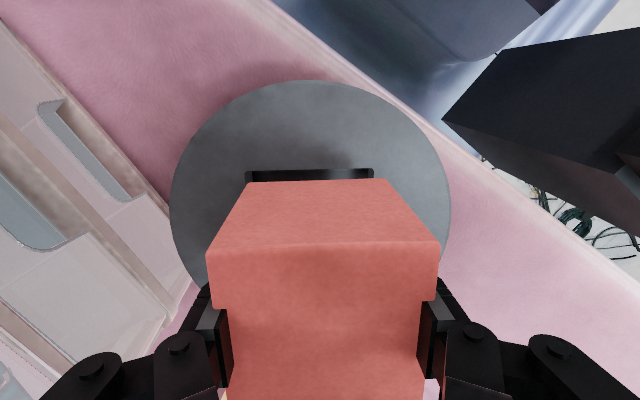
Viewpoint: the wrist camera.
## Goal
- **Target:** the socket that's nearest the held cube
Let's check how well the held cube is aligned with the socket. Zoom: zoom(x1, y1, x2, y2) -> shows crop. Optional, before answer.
zoom(170, 50, 450, 330)
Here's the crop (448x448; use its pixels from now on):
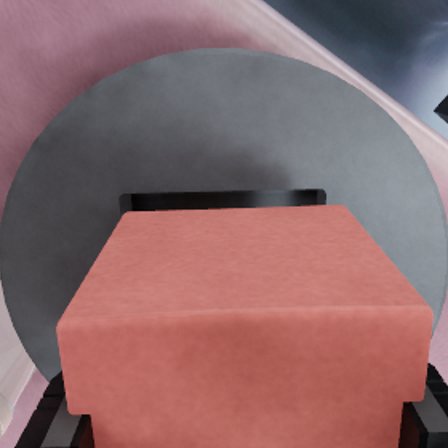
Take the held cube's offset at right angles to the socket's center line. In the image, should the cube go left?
Yes
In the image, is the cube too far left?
No
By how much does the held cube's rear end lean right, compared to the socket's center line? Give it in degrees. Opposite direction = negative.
2
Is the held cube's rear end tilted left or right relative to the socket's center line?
Right
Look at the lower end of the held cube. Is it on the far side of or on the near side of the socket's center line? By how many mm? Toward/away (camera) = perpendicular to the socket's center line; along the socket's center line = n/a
5 mm to the near side
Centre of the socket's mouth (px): [225, 287]
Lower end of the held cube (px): [237, 308]
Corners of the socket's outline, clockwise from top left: [117, 193], [326, 188], [319, 368], [137, 372]
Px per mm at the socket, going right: 2.6
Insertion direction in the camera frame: [-0.01, -0.35, 0.94]
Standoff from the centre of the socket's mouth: 26 mm
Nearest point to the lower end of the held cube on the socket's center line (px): [223, 321]
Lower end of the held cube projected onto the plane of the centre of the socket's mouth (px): [237, 275]
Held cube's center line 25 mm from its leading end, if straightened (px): [237, 350]
